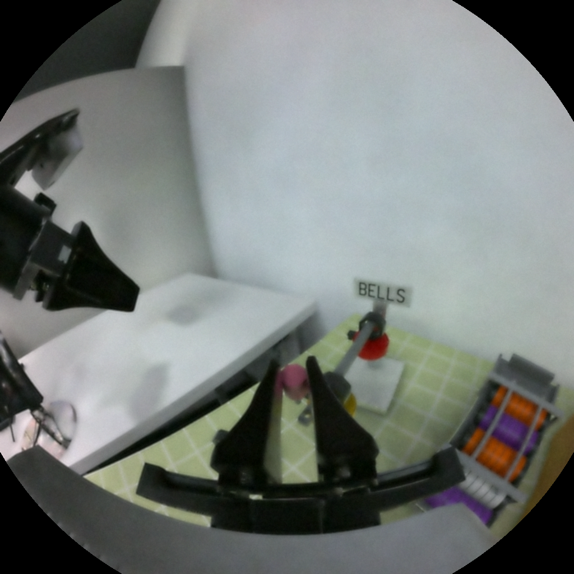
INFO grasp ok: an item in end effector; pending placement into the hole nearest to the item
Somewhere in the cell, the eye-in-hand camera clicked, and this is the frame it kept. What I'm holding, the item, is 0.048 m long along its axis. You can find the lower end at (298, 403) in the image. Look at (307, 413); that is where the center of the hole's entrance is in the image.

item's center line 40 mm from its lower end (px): (294, 380)
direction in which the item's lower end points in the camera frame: [0.10, 0.77, 0.63]
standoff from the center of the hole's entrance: 2.7 mm
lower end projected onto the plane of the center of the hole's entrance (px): (298, 405)
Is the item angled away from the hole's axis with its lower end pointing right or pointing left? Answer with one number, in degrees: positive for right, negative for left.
-0.2
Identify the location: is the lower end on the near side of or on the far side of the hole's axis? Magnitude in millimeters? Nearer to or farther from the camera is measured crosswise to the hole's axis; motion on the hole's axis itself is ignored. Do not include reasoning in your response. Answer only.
far side, 8.9 mm
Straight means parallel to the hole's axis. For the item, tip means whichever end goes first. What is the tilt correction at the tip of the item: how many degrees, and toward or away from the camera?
14.7° toward the camera
